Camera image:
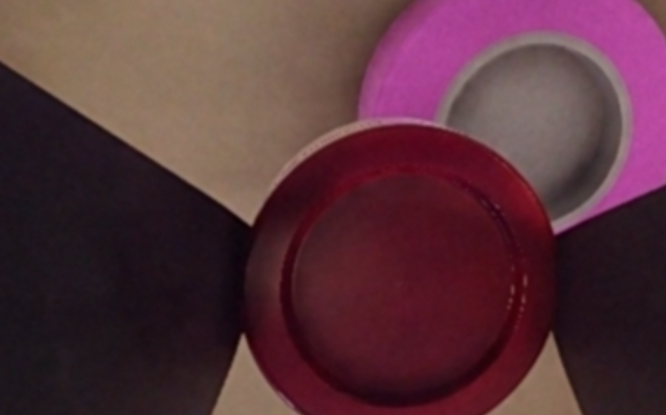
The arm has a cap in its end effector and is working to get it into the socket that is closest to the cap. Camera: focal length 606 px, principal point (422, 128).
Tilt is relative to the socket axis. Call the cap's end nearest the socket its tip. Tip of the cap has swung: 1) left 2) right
2

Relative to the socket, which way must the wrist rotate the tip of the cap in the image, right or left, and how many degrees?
Left, 3 degrees

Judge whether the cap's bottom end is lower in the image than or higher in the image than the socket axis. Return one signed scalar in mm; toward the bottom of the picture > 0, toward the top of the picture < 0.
4.4

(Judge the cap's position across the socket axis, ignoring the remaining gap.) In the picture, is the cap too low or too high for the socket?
It's too low in the picture.

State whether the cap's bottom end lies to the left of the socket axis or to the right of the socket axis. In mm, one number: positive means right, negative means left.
-42.3

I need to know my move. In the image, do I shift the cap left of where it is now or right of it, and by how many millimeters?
Right of it, 42.3 mm

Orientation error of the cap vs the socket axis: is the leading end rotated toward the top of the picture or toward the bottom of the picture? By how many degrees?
13 degrees down

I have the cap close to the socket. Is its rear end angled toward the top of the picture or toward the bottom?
Top
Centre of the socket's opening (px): (535, 138)
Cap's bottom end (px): (392, 256)
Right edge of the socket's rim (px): (622, 132)
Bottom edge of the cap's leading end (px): (398, 391)
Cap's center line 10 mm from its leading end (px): (400, 273)
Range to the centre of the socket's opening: 14.9 cm
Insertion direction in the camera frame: [-0.21, -0.26, 0.94]
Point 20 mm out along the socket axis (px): (572, 164)
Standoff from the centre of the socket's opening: 44.0 mm
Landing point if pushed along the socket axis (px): (360, 168)
